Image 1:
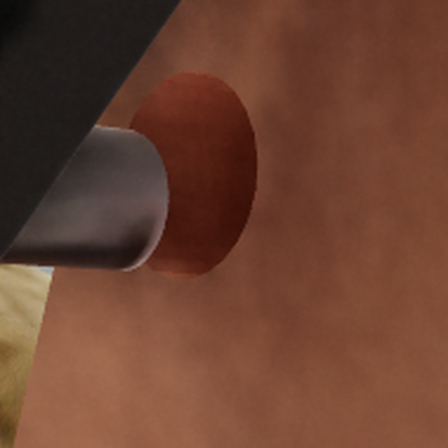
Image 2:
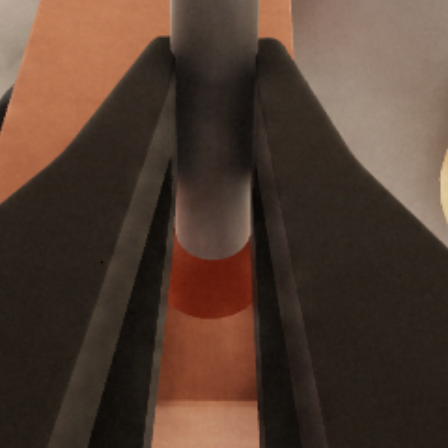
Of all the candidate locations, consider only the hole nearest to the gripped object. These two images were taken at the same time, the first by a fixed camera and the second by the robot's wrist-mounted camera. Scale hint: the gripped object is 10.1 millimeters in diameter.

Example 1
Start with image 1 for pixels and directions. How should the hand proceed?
Shift the gripped object 2.4 mm up in the image. Then slide it straight in.
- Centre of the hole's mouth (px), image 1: (185, 175)
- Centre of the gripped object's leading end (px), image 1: (139, 202)
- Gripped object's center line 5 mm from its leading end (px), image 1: (83, 197)
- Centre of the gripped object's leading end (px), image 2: (213, 235)
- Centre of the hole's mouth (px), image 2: (211, 267)
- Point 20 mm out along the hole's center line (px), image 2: (209, 166)
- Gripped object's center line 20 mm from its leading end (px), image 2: (214, 128)
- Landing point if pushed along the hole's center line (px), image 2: (213, 252)
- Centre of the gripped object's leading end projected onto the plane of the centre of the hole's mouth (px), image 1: (176, 206)
